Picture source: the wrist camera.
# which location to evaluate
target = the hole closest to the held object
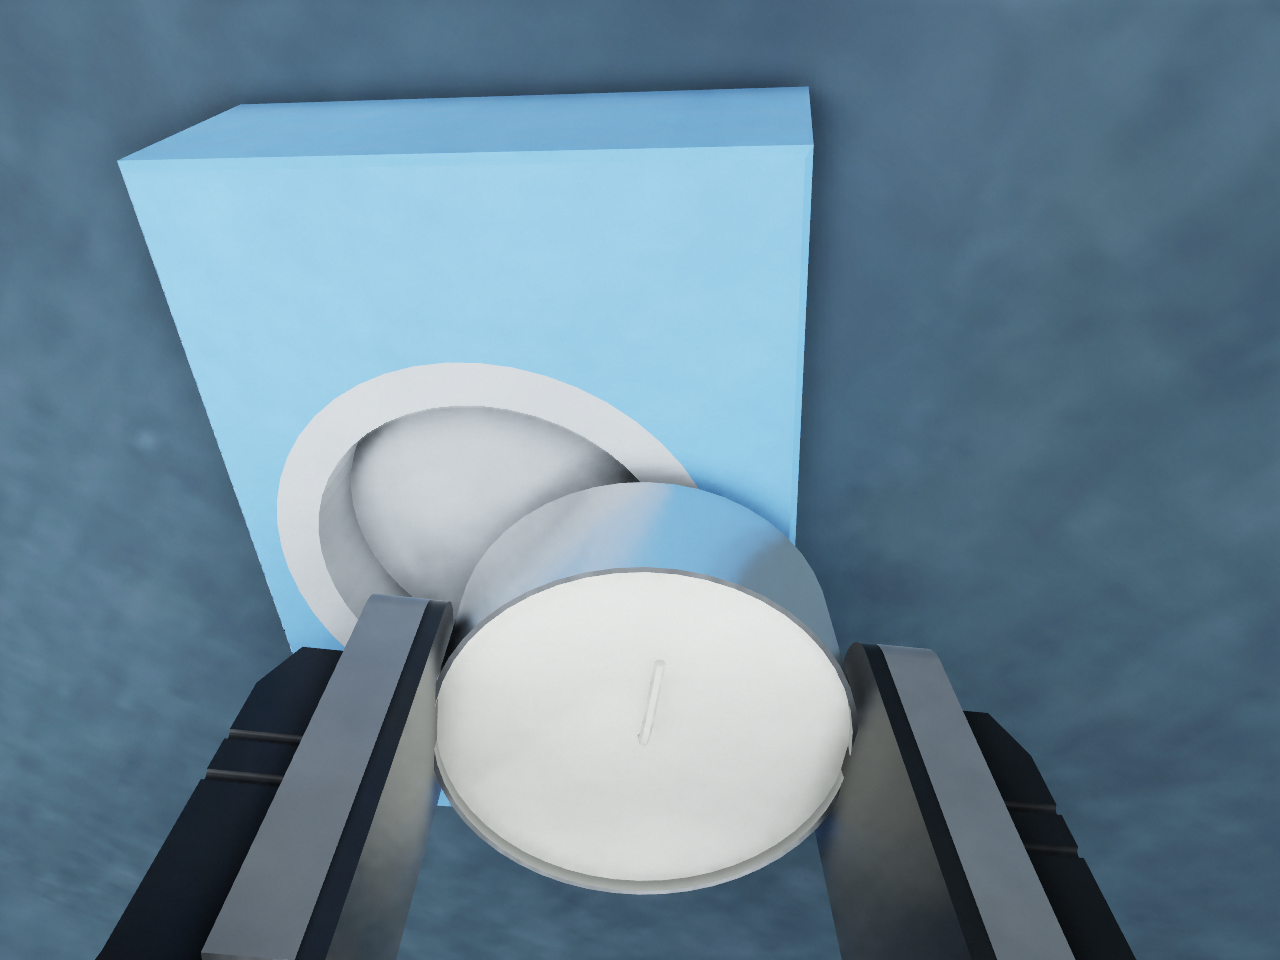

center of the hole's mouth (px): (498, 567)
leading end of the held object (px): (643, 643)
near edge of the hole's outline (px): (532, 415)
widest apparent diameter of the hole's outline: 374 px
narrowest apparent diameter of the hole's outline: 278 px
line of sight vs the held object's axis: 37 deg
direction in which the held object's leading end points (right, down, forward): [0.01, -0.46, 0.89]
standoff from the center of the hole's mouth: 5.5 mm
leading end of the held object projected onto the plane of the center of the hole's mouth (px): (649, 608)
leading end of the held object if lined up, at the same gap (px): (484, 601)

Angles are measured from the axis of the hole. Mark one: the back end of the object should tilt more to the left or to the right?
left

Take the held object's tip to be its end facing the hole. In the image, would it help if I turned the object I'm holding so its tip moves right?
Yes

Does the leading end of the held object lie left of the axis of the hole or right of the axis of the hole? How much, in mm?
right, 16.9 mm

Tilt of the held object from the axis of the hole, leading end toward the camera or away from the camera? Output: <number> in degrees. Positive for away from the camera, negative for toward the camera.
8

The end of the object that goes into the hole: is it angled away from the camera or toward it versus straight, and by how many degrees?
Away from the camera, 8°
